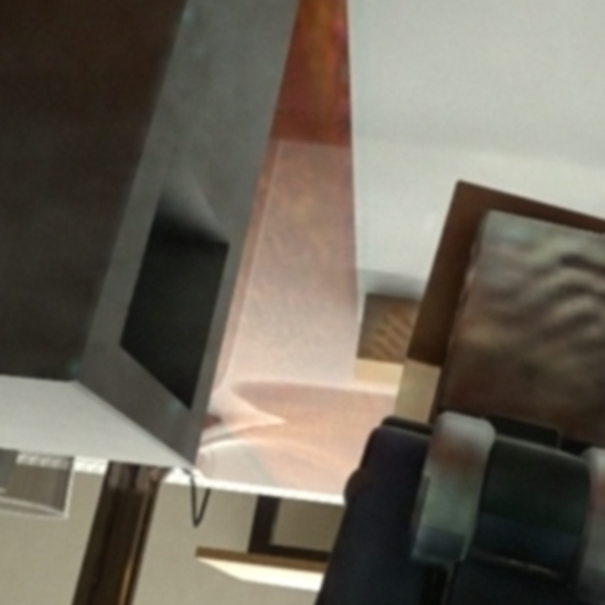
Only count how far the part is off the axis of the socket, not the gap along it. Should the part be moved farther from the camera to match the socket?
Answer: No
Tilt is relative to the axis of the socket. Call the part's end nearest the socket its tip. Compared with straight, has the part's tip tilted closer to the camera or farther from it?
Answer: Closer to the camera.
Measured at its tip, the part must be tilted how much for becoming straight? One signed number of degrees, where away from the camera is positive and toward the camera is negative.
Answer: +3°
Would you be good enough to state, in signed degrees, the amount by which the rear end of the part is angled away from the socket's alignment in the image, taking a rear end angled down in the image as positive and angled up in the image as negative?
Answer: +10°
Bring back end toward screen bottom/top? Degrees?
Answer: Toward screen top, 10°
